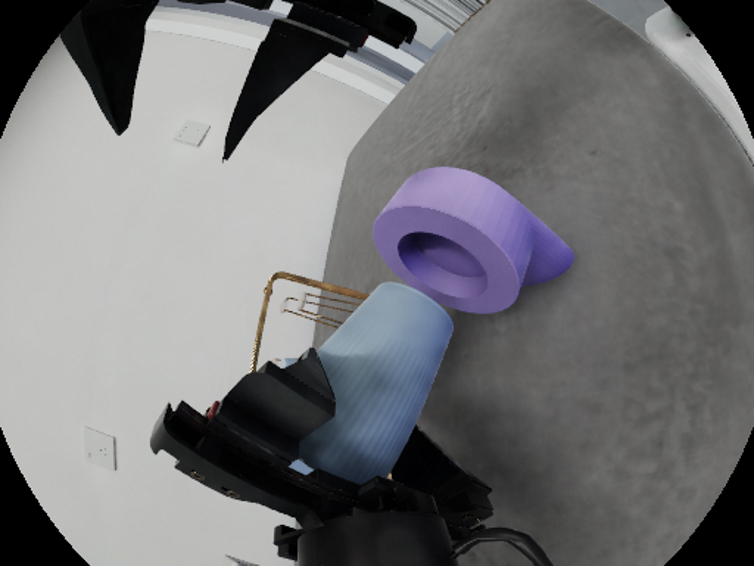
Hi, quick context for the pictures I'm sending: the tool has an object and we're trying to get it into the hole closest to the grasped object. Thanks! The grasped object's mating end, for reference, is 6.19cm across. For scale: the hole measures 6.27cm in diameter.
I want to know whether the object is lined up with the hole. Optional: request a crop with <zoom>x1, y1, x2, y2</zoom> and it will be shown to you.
<zoom>200, 90, 600, 490</zoom>
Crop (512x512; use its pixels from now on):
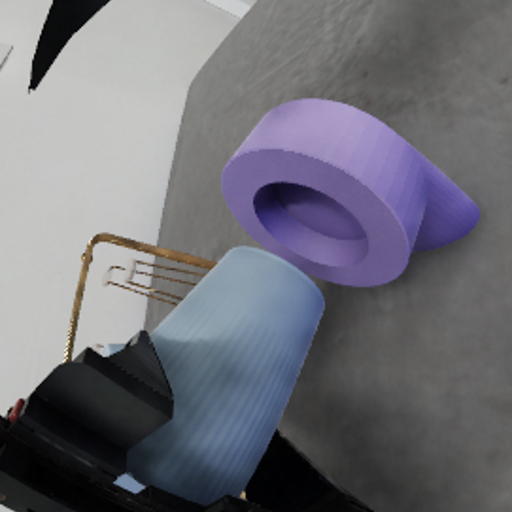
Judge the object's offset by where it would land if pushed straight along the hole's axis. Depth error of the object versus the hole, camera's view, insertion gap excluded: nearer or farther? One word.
farther
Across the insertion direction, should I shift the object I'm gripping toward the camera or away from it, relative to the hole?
I should shift it toward the camera.
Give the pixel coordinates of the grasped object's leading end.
(275, 281)
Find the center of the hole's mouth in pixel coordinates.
(308, 228)
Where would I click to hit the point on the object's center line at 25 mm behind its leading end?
(250, 321)
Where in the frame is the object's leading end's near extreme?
(287, 260)
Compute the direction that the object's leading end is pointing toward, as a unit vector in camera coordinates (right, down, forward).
[0.53, -0.75, 0.39]
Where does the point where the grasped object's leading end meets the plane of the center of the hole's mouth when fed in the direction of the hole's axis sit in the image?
(297, 243)
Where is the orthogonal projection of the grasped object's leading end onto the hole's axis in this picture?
(285, 269)
